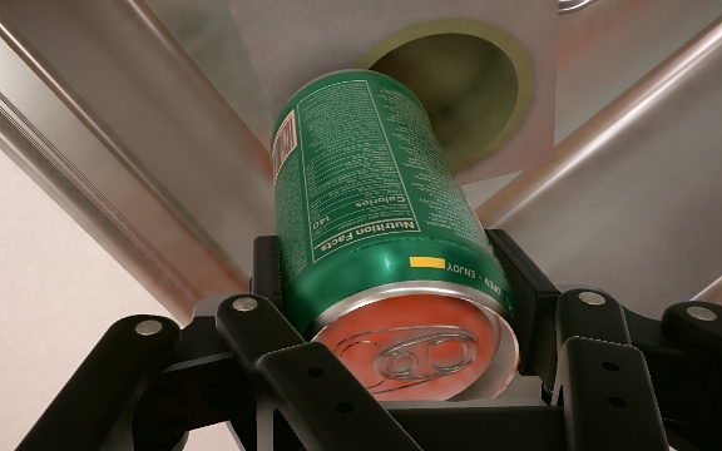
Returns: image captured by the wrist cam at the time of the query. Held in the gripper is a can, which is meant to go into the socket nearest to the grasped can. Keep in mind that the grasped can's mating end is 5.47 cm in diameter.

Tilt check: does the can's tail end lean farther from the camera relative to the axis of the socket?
No
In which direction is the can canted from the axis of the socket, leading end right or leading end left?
Left
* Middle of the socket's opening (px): (431,109)
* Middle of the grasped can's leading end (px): (347,136)
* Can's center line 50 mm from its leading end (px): (369,225)
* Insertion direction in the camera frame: [-0.05, -0.73, 0.68]
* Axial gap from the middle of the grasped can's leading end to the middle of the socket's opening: 7.2 mm
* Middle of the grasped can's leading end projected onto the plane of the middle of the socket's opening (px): (345,123)
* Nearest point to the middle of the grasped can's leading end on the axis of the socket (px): (436,122)
